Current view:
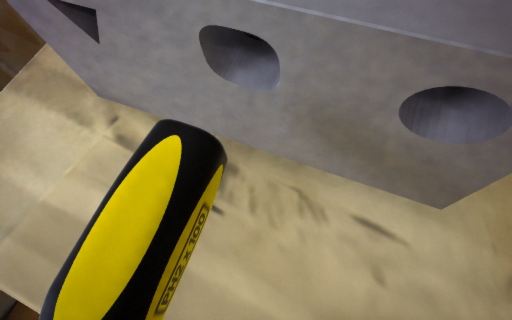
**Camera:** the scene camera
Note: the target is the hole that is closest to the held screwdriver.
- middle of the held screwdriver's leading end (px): x=197, y=135
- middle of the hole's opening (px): x=240, y=61
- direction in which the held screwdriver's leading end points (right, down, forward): [0.38, -0.87, 0.33]
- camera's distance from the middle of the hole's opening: 11.0 cm

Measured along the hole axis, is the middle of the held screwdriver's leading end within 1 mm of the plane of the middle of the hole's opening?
no
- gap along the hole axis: 29 mm
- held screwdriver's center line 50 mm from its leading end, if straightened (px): x=114, y=297
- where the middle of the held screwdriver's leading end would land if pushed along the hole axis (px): x=234, y=64

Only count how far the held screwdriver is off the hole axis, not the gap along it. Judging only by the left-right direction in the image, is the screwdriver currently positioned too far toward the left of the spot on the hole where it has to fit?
Yes

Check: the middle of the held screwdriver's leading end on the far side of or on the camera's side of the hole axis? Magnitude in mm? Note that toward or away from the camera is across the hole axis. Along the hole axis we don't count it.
far side, 3 mm

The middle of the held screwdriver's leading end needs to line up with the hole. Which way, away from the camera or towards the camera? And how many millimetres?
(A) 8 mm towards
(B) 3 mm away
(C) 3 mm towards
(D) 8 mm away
C

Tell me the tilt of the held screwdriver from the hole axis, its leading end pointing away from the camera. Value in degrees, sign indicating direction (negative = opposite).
0
